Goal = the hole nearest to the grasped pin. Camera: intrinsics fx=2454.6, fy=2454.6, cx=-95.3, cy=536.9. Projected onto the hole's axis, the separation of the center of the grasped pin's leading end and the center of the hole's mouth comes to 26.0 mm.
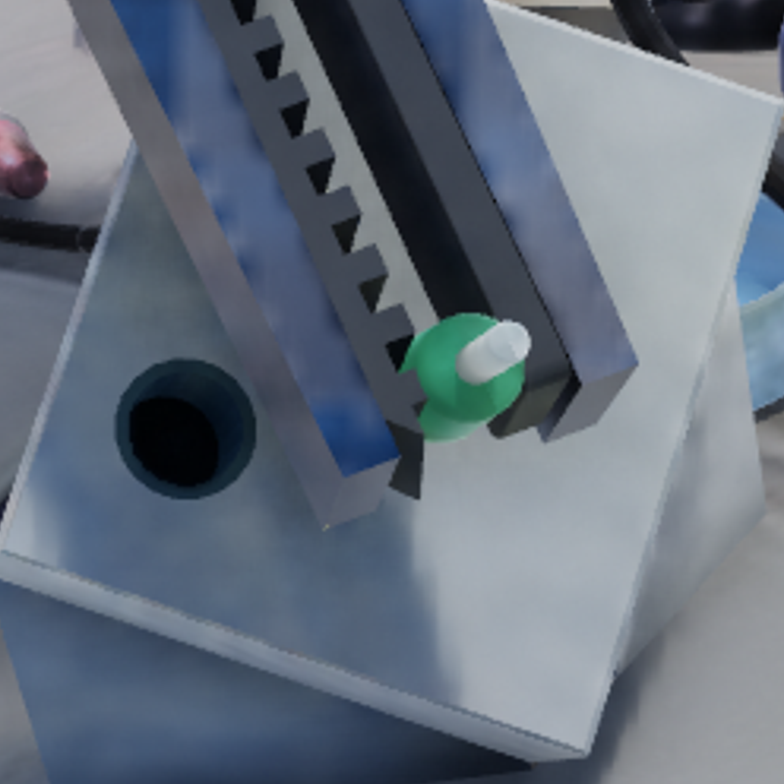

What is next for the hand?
Shift the grasped pin 11.3 mm left and 1.8 mm toward the top of the picture. Then push it straight in.
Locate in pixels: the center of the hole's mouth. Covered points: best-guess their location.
(185, 428)
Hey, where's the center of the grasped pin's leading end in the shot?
(435, 389)
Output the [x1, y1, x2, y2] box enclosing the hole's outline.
[128, 372, 242, 485]
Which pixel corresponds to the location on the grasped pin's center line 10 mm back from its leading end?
(478, 362)
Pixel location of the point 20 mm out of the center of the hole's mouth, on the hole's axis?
(235, 377)
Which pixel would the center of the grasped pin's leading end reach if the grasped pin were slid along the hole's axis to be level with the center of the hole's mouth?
(341, 454)
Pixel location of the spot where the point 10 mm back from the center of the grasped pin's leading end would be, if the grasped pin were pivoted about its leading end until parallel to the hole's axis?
(480, 358)
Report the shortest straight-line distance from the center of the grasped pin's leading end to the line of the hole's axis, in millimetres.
11.5 mm
